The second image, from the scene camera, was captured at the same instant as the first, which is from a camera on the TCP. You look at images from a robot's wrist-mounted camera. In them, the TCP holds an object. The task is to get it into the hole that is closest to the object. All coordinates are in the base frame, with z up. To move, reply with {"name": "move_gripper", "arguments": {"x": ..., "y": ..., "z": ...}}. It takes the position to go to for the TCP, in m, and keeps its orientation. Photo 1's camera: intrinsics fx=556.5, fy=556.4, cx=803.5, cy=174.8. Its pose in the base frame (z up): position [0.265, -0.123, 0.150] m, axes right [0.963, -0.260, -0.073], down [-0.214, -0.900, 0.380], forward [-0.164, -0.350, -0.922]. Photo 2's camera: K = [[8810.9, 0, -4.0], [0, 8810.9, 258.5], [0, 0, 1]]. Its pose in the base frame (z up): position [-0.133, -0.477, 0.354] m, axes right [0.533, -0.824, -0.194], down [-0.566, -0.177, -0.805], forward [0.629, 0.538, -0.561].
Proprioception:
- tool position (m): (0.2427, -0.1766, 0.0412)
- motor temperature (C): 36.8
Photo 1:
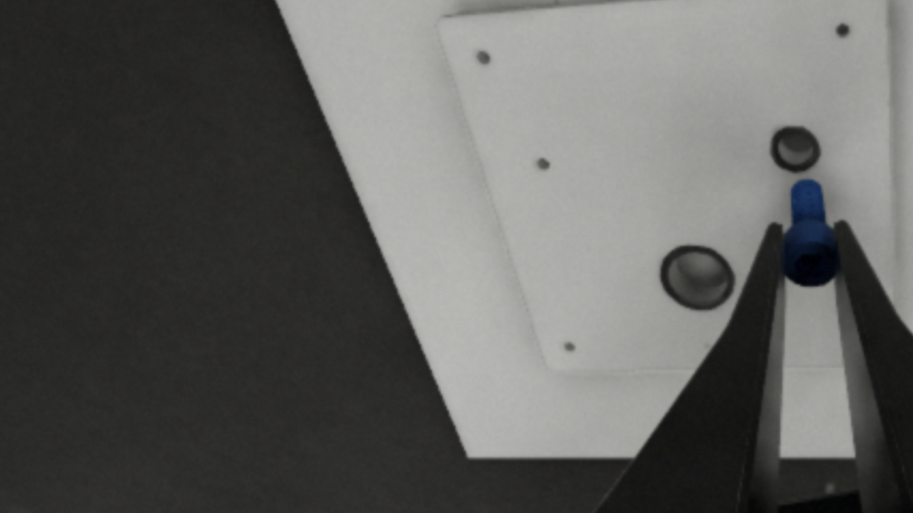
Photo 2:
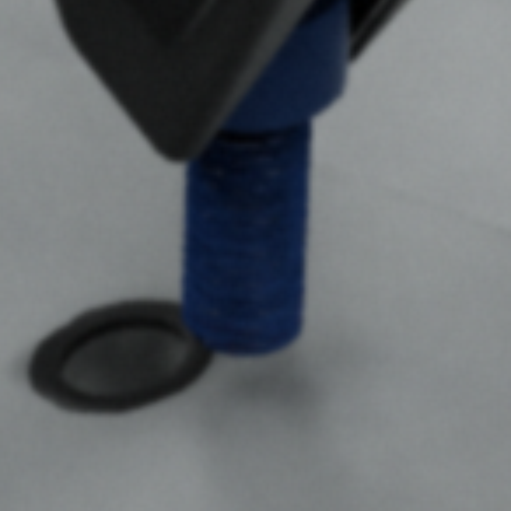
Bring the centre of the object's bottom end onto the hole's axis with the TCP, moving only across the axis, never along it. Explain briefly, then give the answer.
Now at (0.2427, -0.1766, 0.0412)
Move by (-0.0007, 0.0101, 0.0000)
x: 0.2427 - 0.0007 = 0.2420
y: -0.1766 + 0.0101 = -0.1665
z: 0.0412 + 0.0000 = 0.0412
Answer: {"name": "move_gripper", "arguments": {"x": 0.2420, "y": -0.1665, "z": 0.0412}}
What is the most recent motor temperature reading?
36.8 C
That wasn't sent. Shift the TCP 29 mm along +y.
{"name": "move_gripper", "arguments": {"x": 0.2427, "y": -0.1476, "z": 0.0412}}
